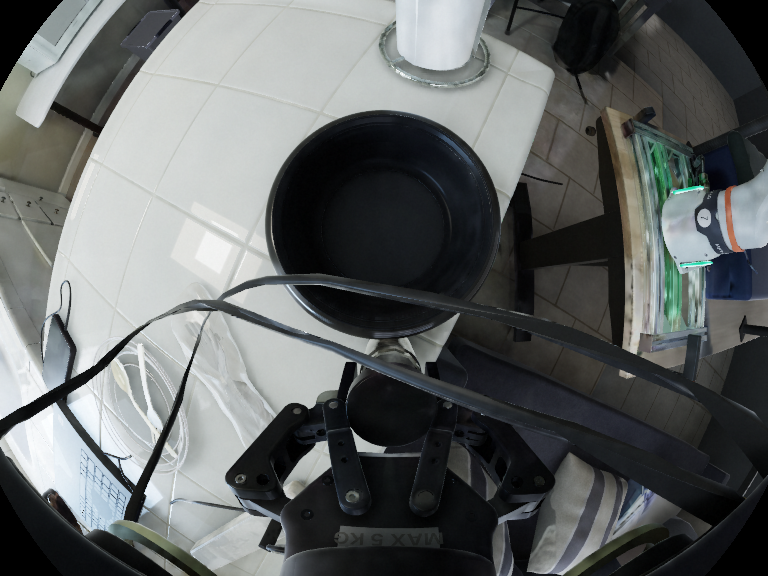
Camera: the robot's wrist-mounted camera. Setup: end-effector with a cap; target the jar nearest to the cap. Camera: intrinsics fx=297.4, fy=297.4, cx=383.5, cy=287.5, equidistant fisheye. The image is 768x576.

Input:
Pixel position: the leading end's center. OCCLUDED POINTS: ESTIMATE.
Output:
(391,401)
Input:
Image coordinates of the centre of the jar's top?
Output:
(390,381)
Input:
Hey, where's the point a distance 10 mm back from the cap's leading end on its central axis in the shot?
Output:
(391,411)
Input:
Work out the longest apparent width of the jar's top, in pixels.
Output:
62 px
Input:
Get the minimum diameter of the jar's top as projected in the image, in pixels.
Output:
57 px
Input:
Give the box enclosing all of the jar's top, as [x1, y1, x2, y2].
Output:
[360, 351, 421, 408]
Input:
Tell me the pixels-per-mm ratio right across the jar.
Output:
1.6
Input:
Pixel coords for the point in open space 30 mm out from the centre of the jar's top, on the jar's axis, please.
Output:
(391,399)
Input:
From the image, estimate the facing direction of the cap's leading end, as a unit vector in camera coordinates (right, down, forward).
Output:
[0.00, -0.14, 0.99]
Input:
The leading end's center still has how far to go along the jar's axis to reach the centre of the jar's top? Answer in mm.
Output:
33.3 mm
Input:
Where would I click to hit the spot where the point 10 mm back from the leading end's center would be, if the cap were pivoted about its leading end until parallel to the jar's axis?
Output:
(391,409)
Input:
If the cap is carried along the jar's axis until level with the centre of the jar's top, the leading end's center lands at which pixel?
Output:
(390,381)
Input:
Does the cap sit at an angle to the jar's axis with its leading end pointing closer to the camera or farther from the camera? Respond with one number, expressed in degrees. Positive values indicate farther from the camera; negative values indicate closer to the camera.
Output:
-8
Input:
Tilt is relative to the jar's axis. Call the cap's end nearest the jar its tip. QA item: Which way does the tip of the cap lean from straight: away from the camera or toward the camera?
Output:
The tip leans 8° toward the camera.
